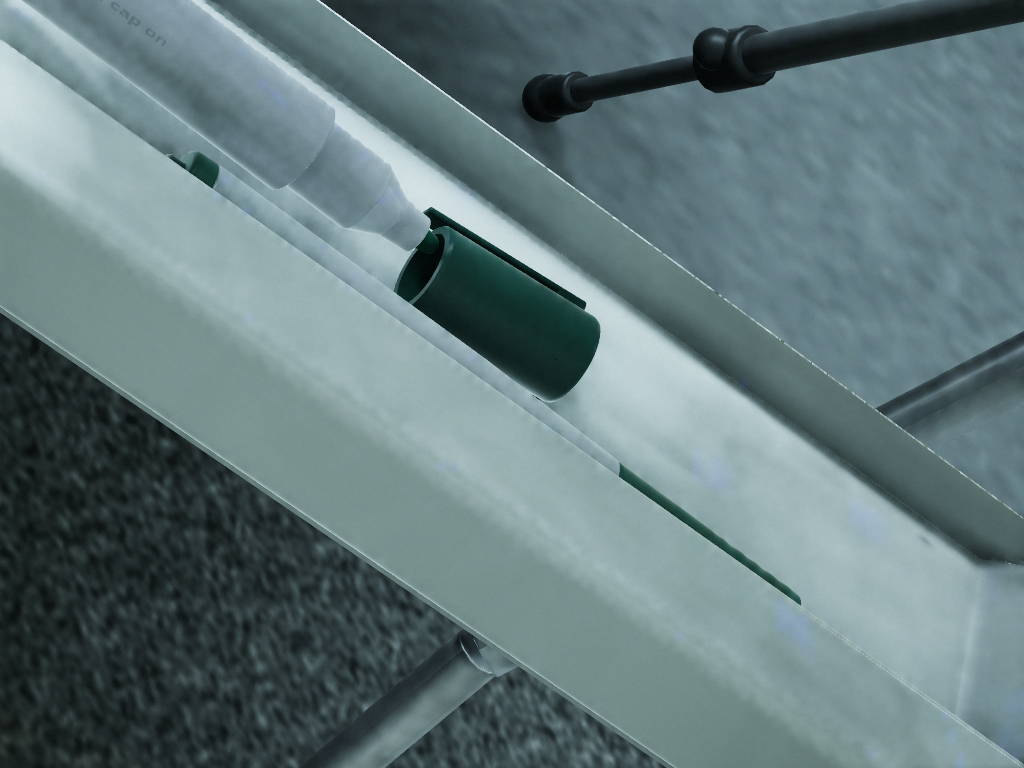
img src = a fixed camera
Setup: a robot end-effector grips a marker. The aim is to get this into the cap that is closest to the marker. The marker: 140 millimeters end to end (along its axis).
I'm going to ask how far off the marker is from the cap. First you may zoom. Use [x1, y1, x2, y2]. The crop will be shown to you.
[270, 60, 560, 350]
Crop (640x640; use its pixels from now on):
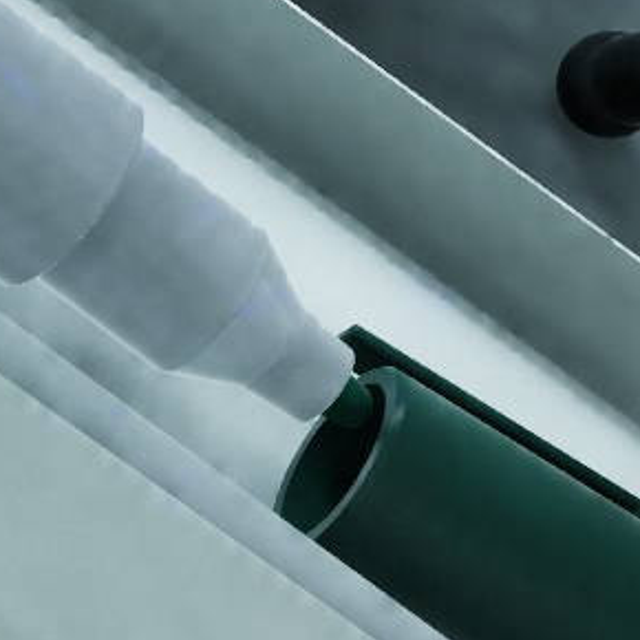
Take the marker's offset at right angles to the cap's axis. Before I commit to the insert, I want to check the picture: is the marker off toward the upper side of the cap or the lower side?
It's off toward the upper side in the picture.
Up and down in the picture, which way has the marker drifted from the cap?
Up
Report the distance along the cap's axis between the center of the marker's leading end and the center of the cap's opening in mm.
0.8 mm
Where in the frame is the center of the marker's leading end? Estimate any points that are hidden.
(365, 416)
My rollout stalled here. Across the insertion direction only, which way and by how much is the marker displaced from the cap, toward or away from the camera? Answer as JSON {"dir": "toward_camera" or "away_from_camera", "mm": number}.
{"dir": "toward_camera", "mm": 3.2}
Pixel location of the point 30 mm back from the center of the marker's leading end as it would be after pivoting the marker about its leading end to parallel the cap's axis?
(52, 224)
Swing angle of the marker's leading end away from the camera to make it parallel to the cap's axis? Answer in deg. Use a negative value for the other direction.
0
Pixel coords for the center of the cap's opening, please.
(332, 460)
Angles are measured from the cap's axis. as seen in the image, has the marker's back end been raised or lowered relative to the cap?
it's been raised.
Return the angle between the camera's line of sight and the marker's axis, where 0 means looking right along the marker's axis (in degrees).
70°
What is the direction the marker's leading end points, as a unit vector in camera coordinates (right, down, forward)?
[0.74, 0.55, 0.38]
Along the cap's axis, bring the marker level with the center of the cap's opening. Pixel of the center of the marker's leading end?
(373, 421)
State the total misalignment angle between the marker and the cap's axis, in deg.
5°
